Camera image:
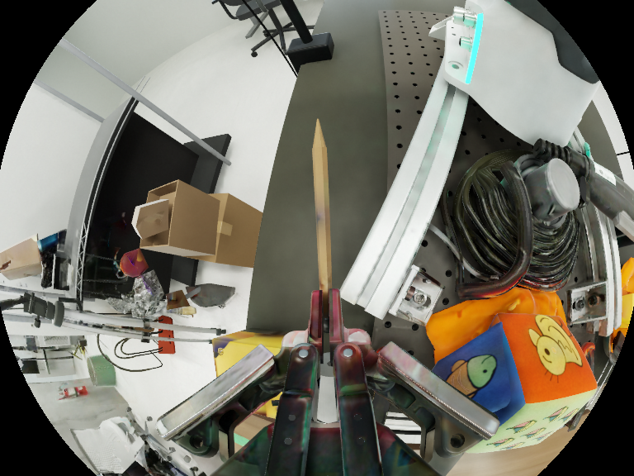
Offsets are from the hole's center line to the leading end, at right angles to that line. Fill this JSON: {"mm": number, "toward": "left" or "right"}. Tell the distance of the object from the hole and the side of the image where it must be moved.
{"mm": 3.1, "toward": "right"}

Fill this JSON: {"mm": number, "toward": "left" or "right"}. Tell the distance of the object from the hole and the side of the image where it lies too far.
{"mm": 3.1, "toward": "left"}

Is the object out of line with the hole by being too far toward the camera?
Yes

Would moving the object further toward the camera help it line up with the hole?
No

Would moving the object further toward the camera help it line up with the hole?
No

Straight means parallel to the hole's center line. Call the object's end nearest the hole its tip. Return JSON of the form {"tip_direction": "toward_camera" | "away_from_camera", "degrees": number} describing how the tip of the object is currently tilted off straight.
{"tip_direction": "away_from_camera", "degrees": 14}

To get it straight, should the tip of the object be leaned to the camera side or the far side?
Lean it 14° to the camera side.

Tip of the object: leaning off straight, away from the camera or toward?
Away
